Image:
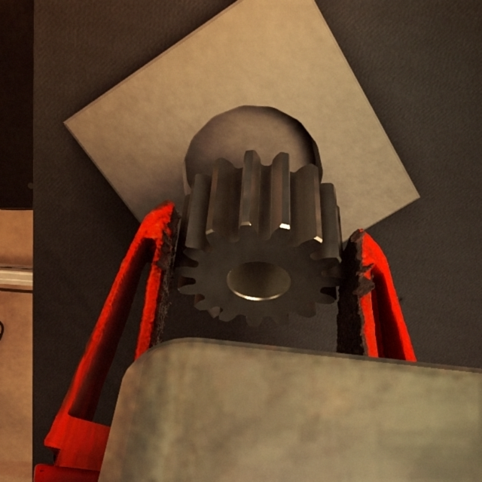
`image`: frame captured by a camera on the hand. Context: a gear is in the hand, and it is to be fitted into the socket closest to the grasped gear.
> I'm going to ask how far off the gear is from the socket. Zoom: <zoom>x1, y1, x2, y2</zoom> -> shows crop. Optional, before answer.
<zoom>120, 10, 400, 290</zoom>
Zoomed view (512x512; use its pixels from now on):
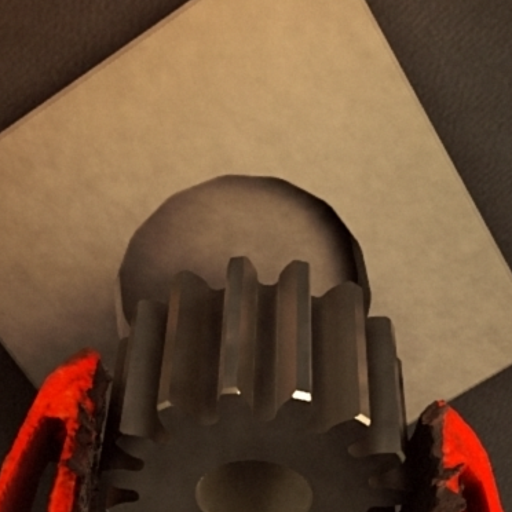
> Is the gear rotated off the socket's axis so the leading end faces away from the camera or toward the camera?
toward
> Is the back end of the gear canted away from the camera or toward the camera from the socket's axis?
away
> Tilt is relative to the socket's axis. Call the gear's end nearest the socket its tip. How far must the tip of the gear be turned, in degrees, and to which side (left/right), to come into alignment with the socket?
10 degrees, left
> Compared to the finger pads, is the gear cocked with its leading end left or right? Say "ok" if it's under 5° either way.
ok
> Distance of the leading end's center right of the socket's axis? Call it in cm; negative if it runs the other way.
0.1
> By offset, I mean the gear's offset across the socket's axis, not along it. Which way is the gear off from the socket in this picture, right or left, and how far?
Right, 1 mm
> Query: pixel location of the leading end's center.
(258, 362)
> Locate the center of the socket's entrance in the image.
(242, 304)
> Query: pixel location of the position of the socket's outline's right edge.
(369, 277)
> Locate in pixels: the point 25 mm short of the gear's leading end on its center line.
(253, 495)
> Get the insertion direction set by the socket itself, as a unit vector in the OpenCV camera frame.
[-0.04, -0.38, 0.92]
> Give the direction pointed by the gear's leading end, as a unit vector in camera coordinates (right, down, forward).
[0.05, -0.76, 0.65]
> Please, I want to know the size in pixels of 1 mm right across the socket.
5.5
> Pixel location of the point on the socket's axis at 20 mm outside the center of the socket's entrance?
(249, 337)
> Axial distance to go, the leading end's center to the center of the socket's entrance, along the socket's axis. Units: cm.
3.5 cm
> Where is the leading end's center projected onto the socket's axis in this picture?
(255, 366)
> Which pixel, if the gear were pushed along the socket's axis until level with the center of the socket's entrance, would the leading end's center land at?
(245, 301)
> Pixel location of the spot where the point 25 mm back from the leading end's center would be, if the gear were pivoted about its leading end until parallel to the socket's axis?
(272, 426)
